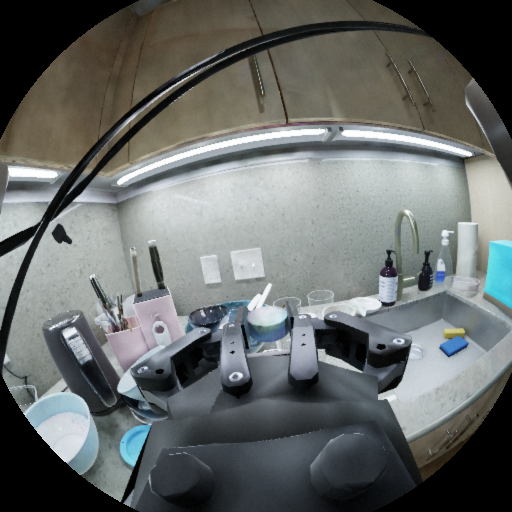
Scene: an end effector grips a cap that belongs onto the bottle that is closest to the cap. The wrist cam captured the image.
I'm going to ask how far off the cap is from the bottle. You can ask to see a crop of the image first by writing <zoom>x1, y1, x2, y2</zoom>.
<zoom>210, 290, 310, 390</zoom>
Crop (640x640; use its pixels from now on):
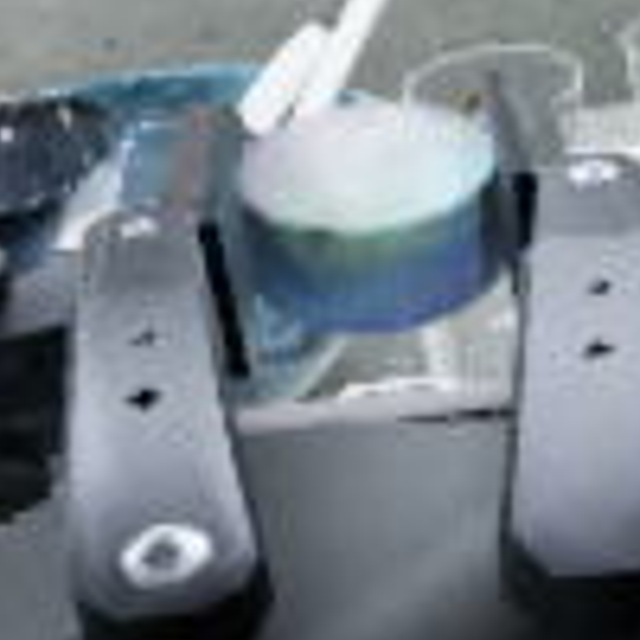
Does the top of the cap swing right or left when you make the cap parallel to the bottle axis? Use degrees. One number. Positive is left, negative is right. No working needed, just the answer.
1
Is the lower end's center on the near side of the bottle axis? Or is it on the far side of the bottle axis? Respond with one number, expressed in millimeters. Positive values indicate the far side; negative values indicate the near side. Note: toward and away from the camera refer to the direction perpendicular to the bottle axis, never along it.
15
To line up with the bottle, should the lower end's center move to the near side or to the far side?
Near side
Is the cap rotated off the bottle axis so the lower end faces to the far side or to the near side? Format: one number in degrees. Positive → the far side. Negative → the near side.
3
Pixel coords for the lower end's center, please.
(379, 257)
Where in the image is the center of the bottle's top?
(401, 441)
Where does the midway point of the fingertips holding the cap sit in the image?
(367, 152)
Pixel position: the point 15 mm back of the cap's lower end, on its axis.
(367, 160)
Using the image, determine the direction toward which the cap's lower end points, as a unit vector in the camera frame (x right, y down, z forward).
[0.13, 0.97, 0.22]
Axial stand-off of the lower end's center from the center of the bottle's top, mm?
19 mm
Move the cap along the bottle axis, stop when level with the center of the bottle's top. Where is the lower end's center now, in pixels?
(395, 371)
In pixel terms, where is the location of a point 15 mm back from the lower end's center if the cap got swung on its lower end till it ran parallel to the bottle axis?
(365, 157)
